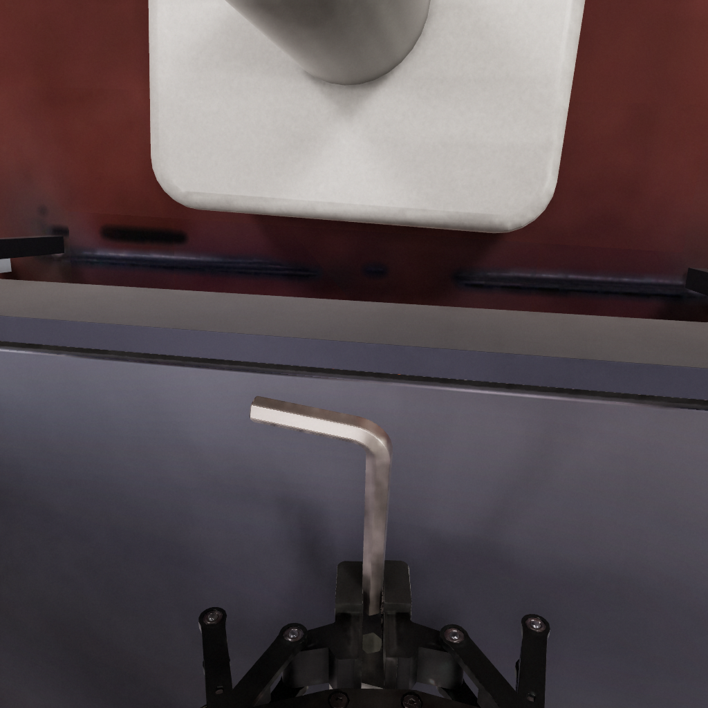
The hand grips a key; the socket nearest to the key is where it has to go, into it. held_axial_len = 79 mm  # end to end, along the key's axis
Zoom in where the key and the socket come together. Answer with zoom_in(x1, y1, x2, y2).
zoom_in(280, 510, 470, 700)
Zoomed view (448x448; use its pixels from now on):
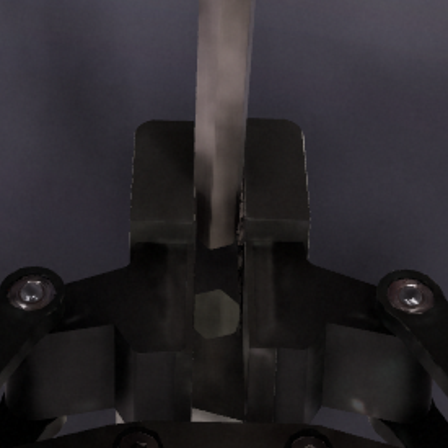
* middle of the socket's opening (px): (213, 313)
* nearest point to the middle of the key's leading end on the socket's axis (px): (214, 263)
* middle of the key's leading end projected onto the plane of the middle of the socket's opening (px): (214, 277)
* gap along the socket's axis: 9.2 mm
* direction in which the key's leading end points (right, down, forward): [-0.01, 0.77, 0.64]
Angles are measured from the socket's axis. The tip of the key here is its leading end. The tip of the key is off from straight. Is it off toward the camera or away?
away
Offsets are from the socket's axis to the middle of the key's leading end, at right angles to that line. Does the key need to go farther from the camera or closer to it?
Closer to the camera, by 5.3 mm.
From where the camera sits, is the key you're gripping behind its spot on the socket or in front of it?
Behind
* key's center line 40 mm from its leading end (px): (224, 48)
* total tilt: 13.7 degrees
